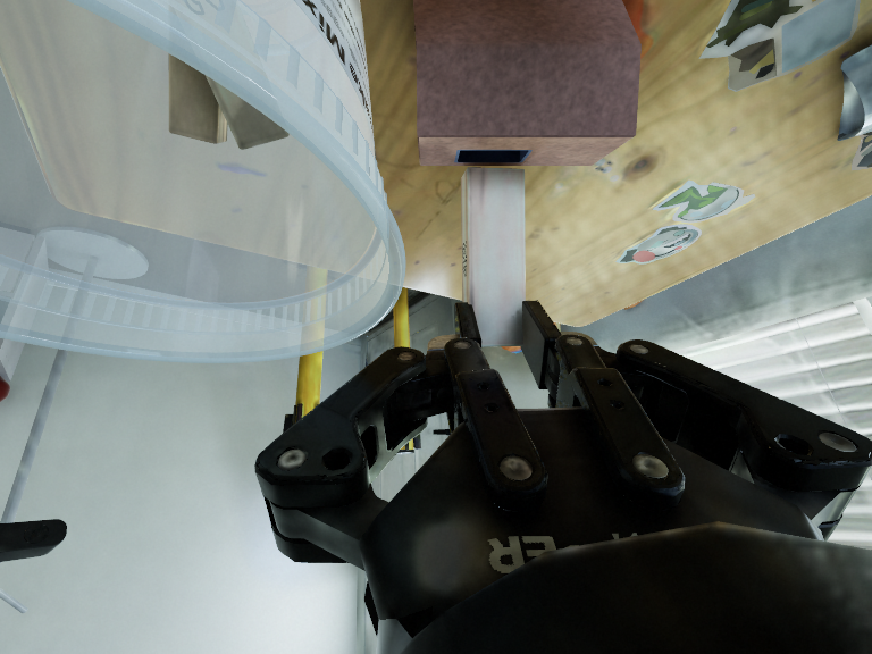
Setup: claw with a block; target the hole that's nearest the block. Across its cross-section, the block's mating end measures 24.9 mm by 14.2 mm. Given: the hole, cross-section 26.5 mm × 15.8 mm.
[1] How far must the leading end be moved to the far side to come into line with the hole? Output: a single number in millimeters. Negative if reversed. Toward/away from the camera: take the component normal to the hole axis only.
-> -12.0
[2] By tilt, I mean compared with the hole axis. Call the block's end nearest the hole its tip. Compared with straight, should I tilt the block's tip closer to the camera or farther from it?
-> Closer to the camera.
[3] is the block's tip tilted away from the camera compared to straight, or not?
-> yes
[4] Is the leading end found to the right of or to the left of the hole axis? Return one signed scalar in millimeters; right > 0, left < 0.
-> 0.2
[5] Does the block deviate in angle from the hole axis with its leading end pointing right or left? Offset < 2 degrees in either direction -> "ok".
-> ok
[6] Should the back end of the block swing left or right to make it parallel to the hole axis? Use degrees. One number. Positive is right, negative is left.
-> -1
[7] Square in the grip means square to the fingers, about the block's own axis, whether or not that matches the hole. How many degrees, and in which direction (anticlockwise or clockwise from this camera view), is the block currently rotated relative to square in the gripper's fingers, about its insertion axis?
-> 7°, clockwise
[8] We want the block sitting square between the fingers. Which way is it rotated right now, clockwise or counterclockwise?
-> Right now it's rotated clockwise, by 7°.
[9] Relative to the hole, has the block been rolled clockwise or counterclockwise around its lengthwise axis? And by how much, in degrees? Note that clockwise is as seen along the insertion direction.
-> clockwise, 7 degrees
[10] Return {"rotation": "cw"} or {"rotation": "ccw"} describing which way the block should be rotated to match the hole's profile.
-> {"rotation": "ccw"}
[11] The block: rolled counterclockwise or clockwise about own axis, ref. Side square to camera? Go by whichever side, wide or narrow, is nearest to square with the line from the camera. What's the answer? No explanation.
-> clockwise
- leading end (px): (491, 173)
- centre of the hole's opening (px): (491, 156)
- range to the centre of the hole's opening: 17.2 cm
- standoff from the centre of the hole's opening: 3.4 mm
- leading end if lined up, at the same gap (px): (491, 165)
